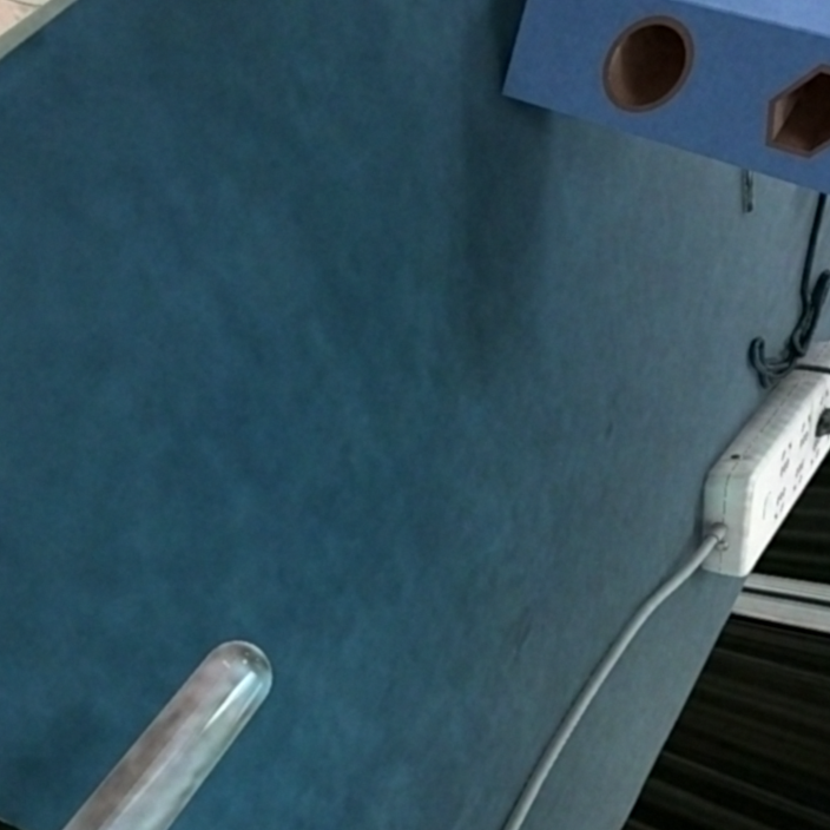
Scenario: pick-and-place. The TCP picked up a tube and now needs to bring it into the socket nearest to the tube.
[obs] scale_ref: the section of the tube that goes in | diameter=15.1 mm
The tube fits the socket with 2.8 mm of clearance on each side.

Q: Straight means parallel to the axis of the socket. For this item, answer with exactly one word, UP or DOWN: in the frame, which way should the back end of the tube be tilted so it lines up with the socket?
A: DOWN
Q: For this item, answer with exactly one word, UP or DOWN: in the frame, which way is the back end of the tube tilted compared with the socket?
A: UP
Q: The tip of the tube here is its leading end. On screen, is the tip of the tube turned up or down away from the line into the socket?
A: down
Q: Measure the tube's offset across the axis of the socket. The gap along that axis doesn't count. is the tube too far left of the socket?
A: no
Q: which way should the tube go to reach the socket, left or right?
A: left
